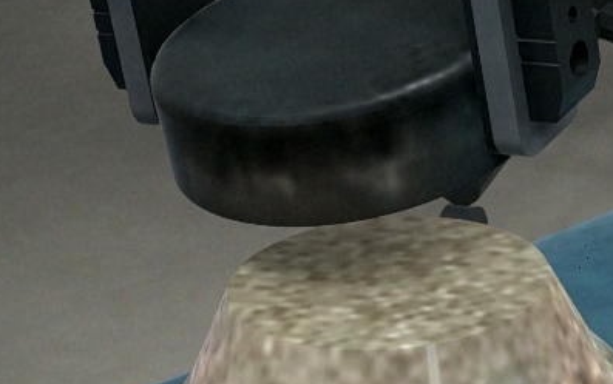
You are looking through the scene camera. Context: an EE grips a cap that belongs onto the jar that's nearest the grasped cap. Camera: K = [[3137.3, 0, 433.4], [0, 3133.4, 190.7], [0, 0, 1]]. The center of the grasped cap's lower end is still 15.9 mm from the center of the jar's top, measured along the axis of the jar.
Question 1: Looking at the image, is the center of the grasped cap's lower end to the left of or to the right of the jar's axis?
left
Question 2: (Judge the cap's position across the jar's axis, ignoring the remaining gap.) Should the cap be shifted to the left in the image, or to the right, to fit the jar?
It should be shifted to the right.
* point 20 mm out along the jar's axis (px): [379, 169]
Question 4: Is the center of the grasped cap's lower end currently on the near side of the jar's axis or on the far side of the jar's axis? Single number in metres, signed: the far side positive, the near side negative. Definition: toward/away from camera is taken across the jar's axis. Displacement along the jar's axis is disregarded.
0.0285
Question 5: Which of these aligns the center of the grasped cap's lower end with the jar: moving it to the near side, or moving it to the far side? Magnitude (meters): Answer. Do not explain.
0.0285 m to the near side
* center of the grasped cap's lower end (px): [357, 131]
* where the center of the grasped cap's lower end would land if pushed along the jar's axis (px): [364, 215]
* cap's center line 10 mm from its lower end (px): [346, 80]
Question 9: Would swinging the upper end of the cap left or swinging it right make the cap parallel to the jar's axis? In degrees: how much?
7 degrees right
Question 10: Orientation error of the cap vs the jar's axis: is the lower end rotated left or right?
right
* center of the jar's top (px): [387, 280]
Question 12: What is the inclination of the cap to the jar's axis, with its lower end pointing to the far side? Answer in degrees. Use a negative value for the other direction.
6
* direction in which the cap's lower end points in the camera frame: [0.18, 0.86, 0.47]
